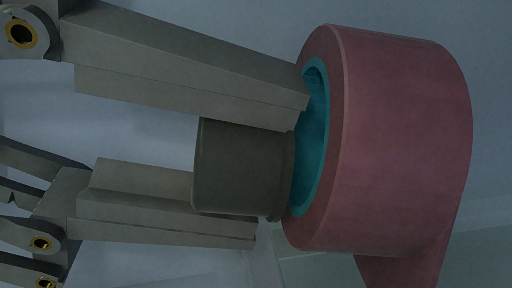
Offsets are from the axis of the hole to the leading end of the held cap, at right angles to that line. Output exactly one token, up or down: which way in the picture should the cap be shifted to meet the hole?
up
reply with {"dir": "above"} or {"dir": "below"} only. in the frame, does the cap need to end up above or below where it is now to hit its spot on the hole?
{"dir": "above"}
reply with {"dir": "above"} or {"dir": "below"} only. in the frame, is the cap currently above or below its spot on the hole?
{"dir": "below"}
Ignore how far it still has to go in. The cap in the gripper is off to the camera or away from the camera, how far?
Away from the camera, 5.4 mm.
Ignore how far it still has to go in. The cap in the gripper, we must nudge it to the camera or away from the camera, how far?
To the camera, 5.4 mm.
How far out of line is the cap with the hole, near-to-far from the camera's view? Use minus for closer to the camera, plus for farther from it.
+5.4 mm
